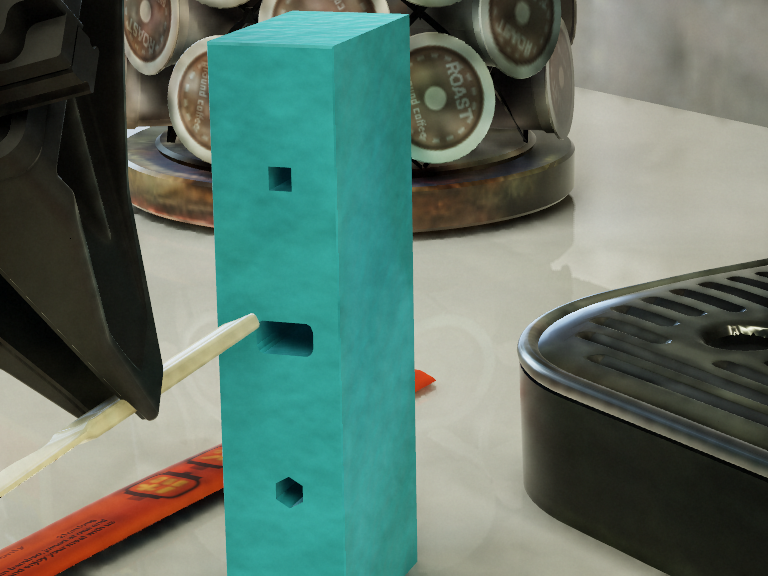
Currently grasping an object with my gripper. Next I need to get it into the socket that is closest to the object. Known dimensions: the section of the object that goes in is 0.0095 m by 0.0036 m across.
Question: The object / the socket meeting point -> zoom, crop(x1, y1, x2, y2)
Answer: crop(160, 220, 340, 400)
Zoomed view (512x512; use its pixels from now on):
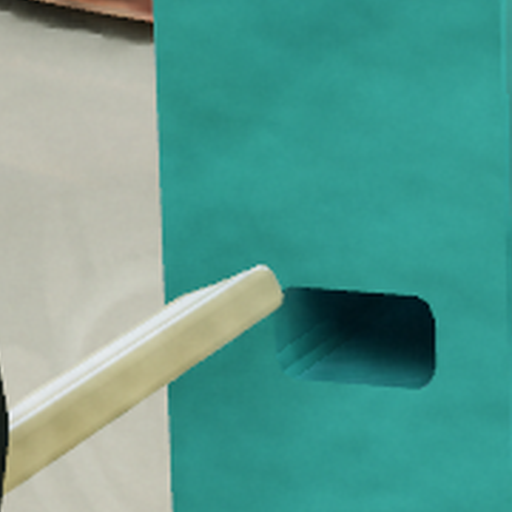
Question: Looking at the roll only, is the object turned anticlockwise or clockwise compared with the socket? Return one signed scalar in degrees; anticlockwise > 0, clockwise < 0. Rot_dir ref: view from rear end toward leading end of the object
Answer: 24
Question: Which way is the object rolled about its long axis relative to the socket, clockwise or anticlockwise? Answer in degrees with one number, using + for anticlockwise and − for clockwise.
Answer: 24
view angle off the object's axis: 27°
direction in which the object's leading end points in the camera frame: [0.33, -0.24, 0.91]
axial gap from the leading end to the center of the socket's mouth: 9.5 mm
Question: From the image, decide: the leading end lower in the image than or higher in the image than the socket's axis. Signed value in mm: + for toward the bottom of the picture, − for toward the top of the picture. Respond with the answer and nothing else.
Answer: -5.3
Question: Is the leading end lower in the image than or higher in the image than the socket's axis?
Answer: higher
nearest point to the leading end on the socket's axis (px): (308, 370)
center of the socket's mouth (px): (354, 337)
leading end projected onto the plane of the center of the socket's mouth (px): (284, 265)
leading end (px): (236, 297)
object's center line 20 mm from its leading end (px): (131, 366)
